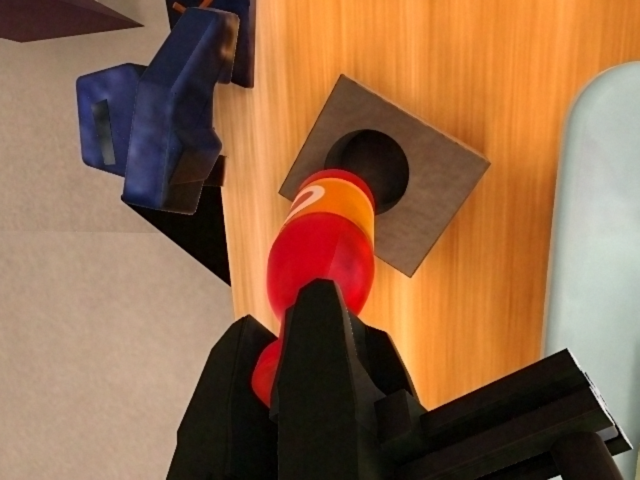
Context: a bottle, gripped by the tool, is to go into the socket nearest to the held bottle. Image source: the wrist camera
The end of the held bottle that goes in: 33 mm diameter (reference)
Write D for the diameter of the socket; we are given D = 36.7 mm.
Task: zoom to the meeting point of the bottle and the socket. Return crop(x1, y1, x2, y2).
crop(230, 100, 450, 320)
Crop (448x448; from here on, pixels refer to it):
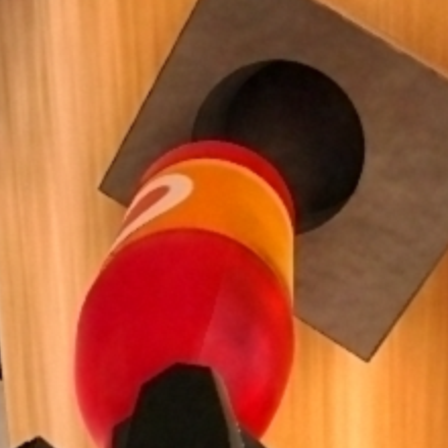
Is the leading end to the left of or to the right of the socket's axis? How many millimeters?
10.4 mm left
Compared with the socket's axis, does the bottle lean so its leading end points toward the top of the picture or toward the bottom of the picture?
up
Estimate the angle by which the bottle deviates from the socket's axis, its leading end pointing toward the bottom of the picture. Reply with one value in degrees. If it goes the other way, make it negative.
-11
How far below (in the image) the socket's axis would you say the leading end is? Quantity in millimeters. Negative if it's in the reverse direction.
12.7
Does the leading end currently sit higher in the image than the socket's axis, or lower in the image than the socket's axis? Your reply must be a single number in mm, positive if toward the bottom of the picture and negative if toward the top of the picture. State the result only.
12.7
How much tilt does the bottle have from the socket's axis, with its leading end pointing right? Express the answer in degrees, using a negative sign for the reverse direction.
-10
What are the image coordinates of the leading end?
(213, 217)
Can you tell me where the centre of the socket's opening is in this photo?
(275, 150)
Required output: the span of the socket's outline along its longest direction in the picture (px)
178
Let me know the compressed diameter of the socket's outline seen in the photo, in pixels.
173
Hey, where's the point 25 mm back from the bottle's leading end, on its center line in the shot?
(202, 266)
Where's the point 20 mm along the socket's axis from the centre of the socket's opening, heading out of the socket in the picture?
(255, 161)
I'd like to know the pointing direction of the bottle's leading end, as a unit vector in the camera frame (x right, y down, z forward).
[0.11, -0.42, 0.90]
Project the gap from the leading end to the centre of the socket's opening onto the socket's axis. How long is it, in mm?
Unclear from nearly end-on: roughly 0 to 18 mm. A look from the side would settle it.
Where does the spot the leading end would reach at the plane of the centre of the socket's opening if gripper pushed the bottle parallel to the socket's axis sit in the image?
(225, 208)
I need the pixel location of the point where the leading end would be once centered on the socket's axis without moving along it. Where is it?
(264, 156)
